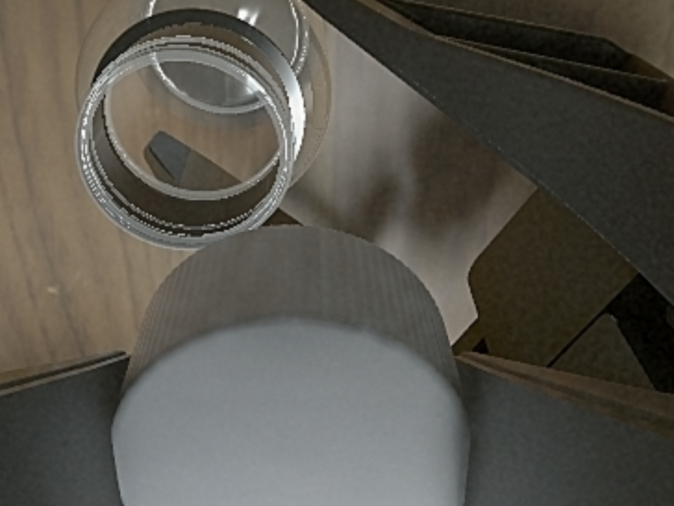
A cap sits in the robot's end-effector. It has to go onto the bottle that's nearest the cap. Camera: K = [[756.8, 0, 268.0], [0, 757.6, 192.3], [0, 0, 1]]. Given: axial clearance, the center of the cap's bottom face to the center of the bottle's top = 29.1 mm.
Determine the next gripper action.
Move the cap 19 mm left and 12 mm to the near side. Then slide it straight on.

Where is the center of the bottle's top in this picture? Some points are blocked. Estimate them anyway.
[183, 156]

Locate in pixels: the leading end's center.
[298, 360]

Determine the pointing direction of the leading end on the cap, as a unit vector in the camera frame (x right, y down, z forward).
[0.03, -0.44, 0.90]

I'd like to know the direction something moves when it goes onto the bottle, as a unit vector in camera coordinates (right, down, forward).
[0.03, -0.43, 0.90]

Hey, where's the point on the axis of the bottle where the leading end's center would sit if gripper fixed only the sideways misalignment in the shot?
[149, 256]

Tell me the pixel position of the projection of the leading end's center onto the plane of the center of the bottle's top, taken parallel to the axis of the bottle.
[297, 242]
